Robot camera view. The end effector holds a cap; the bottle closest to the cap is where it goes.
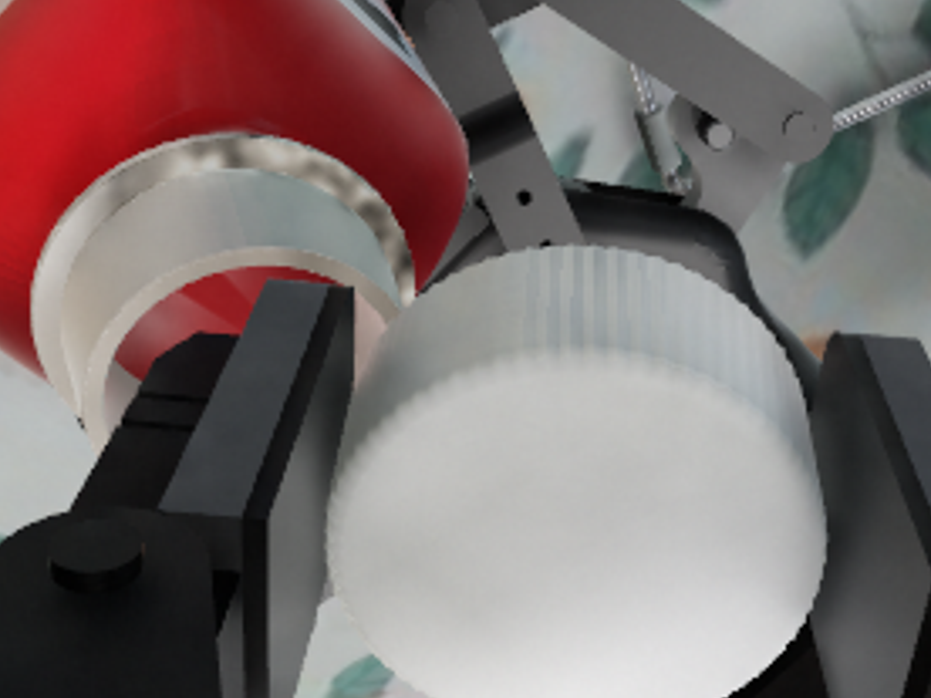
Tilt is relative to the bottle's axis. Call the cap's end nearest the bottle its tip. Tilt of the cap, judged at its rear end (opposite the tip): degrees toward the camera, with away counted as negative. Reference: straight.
7°
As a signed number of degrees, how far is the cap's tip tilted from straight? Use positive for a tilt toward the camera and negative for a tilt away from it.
-7°
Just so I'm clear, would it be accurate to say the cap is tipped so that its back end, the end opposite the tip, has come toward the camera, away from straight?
Yes
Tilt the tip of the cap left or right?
Left
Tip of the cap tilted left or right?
Right
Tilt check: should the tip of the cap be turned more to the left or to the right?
left
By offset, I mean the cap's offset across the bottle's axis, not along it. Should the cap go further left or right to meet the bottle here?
left
